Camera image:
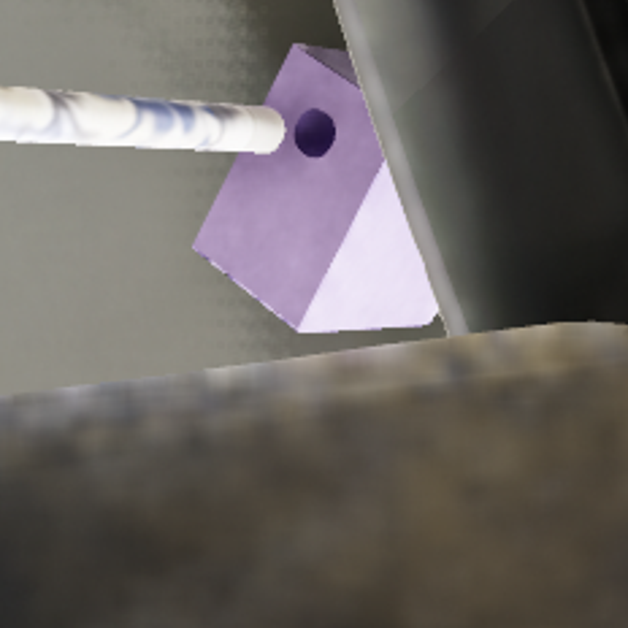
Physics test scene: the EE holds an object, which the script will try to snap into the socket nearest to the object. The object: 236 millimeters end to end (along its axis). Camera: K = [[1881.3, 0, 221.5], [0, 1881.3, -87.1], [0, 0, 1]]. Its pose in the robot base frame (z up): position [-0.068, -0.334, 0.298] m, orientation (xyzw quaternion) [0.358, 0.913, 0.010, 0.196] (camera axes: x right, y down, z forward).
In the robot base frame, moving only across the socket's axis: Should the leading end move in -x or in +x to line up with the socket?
-x

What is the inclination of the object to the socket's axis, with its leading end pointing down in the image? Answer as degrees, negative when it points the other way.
-1

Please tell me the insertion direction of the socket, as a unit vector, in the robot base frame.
[0.00, 0.39, -0.92]

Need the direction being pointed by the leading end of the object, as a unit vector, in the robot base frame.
[-0.02, 0.39, -0.92]

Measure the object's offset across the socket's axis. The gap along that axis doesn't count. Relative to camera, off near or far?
Far

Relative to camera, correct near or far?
Near
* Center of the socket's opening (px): (314, 133)
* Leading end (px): (269, 129)
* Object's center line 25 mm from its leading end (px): (177, 124)
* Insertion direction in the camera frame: [0.58, 0.14, 0.80]
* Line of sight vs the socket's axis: 33 degrees
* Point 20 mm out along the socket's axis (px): (245, 126)
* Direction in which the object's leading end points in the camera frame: [0.59, 0.13, 0.80]
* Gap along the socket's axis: 0.0024 m
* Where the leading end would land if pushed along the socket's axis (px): (277, 130)
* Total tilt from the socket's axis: 1 degree
